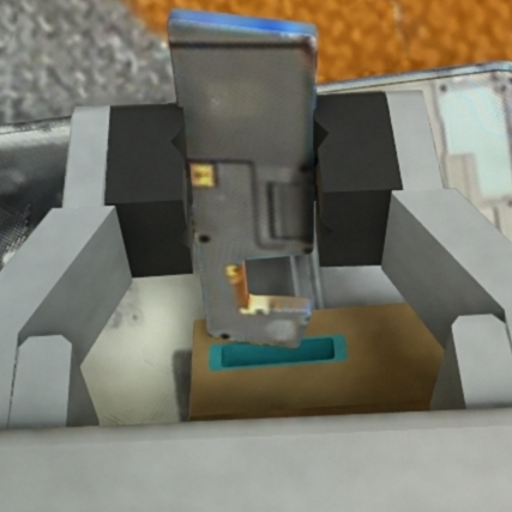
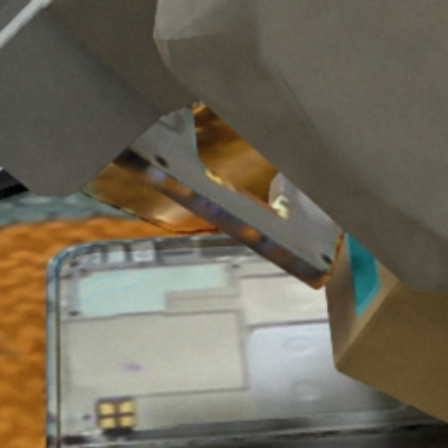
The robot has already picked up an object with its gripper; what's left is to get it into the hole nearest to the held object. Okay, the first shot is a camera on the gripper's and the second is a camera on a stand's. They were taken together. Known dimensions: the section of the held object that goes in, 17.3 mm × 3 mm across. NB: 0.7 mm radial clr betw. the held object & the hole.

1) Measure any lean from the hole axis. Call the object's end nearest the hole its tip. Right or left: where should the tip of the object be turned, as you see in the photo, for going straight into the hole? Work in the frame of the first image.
right
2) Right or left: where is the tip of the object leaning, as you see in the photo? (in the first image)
left
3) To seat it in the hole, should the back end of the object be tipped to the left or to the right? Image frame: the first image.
left
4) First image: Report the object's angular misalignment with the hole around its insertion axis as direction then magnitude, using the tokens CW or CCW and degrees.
CW 5
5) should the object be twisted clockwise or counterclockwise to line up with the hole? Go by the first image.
counterclockwise
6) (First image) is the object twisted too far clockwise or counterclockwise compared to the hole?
clockwise
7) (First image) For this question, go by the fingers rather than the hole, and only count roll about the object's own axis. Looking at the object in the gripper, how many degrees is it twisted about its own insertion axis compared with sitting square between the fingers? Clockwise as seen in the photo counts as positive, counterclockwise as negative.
7°
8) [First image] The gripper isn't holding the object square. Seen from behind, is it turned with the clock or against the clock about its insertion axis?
It's turned with the clock.
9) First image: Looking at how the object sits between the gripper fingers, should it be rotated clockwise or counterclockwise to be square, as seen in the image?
Counterclockwise
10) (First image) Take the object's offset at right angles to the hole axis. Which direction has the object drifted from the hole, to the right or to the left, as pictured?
It has drifted to the left.
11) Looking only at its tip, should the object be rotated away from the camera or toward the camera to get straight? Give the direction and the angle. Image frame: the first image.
Toward the camera, 6°
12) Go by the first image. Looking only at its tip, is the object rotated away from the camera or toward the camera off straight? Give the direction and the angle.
Away from the camera, 6°
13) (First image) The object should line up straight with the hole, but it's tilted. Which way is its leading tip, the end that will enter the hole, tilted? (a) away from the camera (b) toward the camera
a
